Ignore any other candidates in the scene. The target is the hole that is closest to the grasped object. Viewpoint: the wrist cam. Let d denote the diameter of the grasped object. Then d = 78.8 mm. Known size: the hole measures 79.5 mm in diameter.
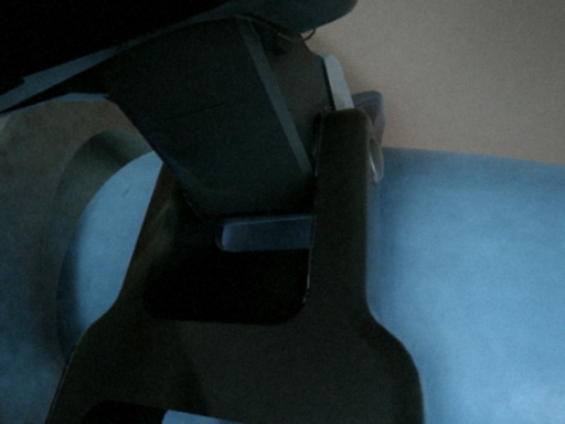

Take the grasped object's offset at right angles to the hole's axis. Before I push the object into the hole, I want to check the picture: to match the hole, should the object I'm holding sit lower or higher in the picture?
higher
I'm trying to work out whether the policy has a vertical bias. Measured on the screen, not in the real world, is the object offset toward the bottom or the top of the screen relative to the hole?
Bottom
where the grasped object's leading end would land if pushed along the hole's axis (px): x=135, y=279
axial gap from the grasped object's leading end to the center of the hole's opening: 17.7 mm
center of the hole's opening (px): x=138, y=257
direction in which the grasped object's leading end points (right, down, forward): [-0.85, -0.03, 0.52]
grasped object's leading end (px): x=190, y=277
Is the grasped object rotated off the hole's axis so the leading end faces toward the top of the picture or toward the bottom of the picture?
up
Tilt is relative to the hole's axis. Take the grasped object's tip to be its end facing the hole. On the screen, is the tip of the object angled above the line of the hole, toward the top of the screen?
Yes
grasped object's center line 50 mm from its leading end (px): x=345, y=304
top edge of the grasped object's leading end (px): x=202, y=150
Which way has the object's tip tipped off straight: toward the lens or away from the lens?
Away from the lens, by 24°.
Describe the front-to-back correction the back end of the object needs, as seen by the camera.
Leaning away from the camera
